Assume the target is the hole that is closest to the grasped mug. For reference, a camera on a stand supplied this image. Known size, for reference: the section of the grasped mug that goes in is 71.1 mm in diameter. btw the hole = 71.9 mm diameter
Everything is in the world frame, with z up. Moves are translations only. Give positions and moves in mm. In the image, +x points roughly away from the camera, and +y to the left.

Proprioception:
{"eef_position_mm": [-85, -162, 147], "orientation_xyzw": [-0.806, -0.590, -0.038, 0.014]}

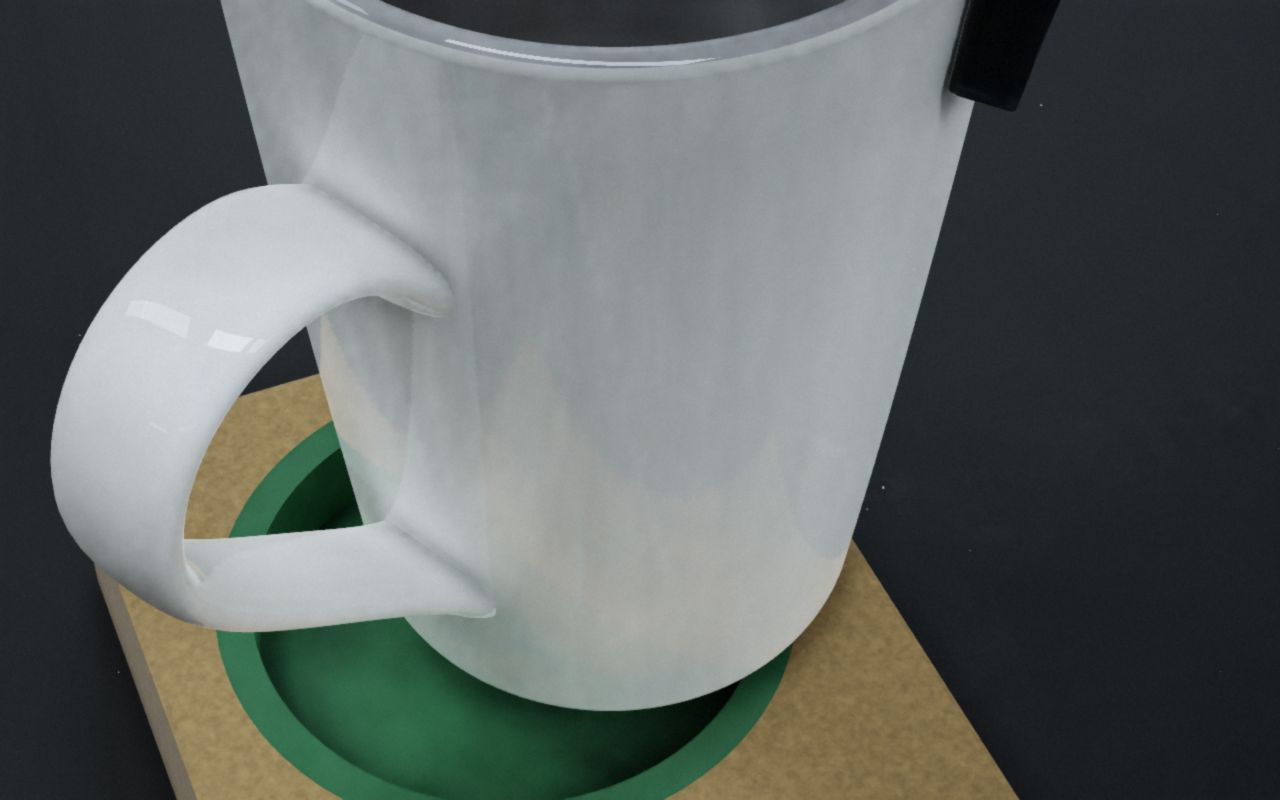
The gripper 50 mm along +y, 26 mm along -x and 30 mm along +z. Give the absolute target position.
[-111, -112, 177]
